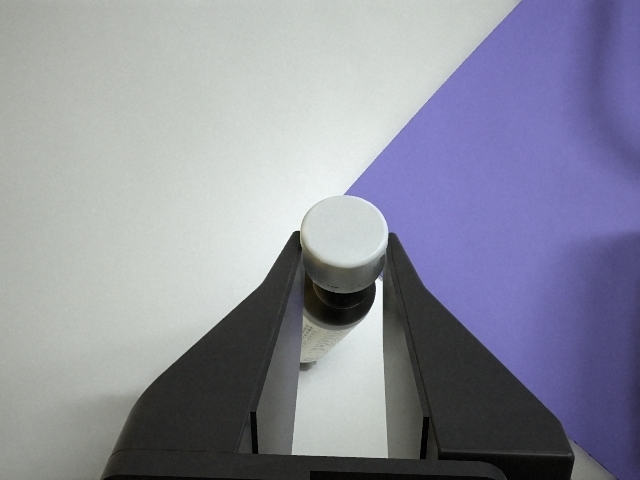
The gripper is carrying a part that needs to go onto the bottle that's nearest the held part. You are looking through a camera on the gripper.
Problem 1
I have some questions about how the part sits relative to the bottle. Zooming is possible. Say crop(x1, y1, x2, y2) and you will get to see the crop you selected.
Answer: crop(240, 190, 410, 360)
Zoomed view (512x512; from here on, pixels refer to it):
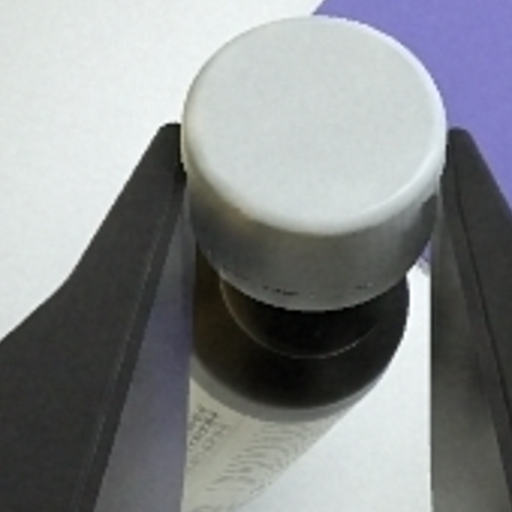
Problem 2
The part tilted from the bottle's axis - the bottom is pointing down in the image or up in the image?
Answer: down
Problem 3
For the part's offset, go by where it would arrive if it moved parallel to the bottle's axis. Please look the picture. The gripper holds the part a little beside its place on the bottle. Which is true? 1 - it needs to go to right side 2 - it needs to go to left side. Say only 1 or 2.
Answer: 1
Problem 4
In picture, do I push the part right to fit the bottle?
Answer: Yes
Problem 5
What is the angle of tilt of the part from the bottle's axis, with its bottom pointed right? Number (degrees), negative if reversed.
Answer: 11.8
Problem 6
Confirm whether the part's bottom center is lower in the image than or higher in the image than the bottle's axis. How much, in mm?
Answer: 0.8 mm higher
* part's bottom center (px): (311, 203)
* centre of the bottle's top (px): (314, 260)
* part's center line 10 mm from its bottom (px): (313, 140)
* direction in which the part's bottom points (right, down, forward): [0.02, 0.54, 0.84]
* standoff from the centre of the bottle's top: 13.2 mm
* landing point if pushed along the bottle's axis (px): (279, 250)
